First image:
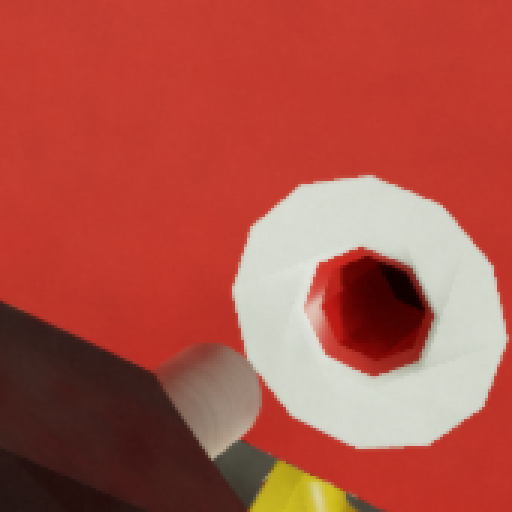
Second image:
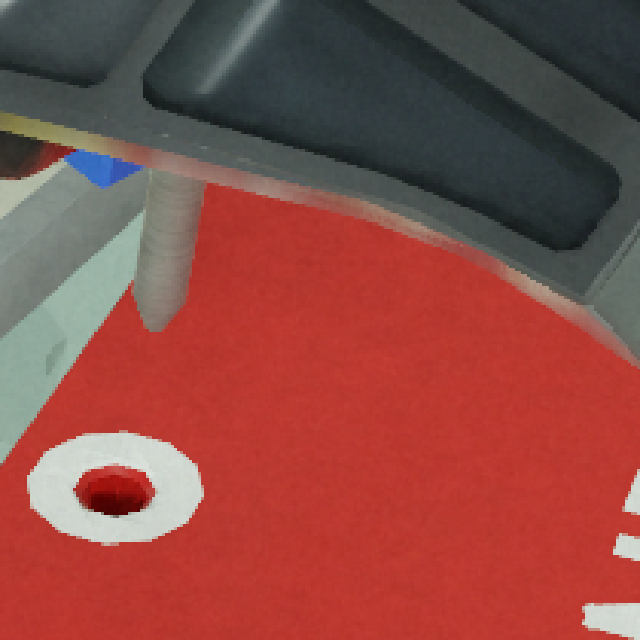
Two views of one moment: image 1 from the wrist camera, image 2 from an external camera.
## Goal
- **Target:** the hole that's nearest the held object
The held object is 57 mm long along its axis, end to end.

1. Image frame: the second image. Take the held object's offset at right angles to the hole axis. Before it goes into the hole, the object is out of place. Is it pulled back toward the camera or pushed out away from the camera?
Pulled back
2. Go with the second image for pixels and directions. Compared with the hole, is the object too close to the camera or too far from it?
Too close
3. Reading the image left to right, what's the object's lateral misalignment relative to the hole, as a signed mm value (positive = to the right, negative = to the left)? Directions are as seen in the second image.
+4.0 mm
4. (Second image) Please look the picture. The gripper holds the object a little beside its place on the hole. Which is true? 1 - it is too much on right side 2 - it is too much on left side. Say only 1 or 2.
1
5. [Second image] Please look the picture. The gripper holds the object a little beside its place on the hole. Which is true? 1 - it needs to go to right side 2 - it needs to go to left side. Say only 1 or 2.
2
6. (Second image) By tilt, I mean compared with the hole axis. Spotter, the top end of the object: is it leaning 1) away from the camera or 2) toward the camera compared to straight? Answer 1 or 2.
2
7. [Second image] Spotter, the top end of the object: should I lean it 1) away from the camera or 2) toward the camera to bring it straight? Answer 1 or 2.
1
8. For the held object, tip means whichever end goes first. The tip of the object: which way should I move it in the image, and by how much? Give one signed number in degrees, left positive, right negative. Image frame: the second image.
-6°
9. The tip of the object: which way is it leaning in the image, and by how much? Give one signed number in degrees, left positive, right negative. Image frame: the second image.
6°
